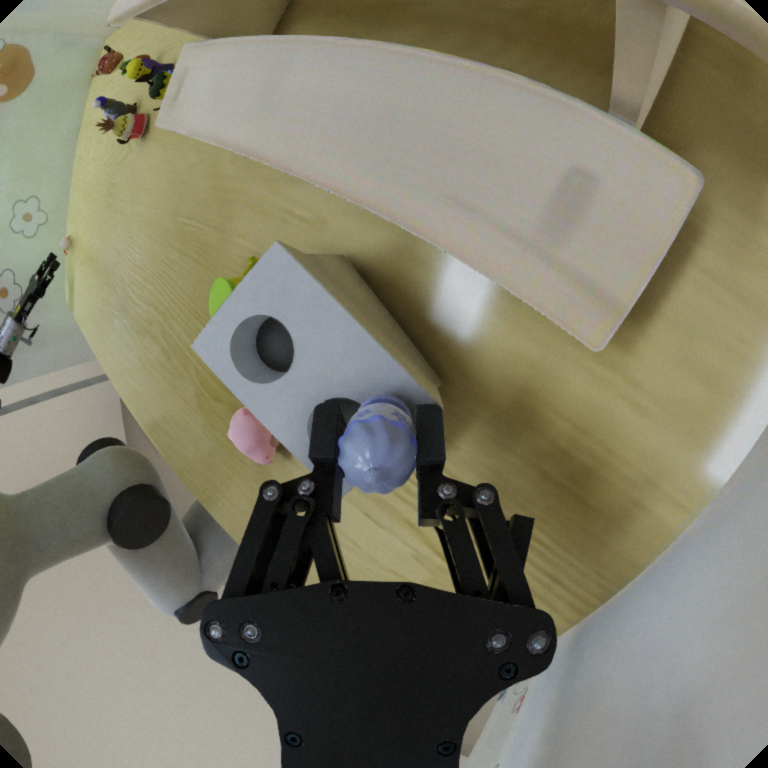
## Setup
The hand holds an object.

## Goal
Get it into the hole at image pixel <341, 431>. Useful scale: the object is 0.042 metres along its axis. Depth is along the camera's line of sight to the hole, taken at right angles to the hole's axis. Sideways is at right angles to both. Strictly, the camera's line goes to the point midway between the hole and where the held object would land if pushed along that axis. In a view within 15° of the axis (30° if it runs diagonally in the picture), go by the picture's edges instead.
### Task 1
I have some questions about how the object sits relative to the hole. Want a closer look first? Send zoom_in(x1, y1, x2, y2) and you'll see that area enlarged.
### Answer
zoom_in(220, 280, 510, 570)
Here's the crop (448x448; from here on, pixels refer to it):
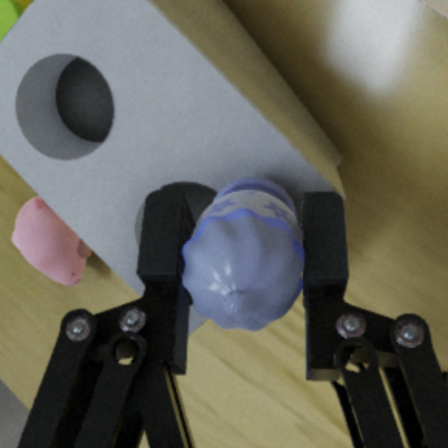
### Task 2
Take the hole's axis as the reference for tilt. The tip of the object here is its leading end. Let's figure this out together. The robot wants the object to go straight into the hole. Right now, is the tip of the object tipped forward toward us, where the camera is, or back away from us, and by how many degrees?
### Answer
Forward toward us, 3 degrees.
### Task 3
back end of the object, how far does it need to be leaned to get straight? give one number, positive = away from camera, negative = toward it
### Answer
-3°
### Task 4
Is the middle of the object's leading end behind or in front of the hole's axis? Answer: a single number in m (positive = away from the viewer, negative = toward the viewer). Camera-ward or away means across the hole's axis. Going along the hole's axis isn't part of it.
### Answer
-0.0116
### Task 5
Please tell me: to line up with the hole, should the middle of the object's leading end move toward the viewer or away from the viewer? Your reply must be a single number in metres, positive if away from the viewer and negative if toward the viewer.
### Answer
+0.0116
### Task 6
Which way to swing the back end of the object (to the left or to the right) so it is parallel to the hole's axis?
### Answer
Left
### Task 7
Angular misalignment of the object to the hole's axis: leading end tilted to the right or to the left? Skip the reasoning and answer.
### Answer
Left
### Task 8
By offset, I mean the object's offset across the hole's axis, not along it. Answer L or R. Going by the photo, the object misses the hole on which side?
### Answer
R
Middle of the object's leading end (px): [253, 216]
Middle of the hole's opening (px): [187, 234]
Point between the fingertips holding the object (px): [246, 224]
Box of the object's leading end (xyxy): [210, 176, 296, 255]
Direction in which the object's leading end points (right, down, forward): [0.07, -0.27, 0.96]
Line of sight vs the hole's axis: 22 degrees
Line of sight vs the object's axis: 22 degrees
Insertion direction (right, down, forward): [0.07, -0.21, 0.98]
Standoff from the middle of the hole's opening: 0.0029 m
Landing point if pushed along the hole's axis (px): [254, 213]
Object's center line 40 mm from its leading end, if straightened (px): [235, 289]
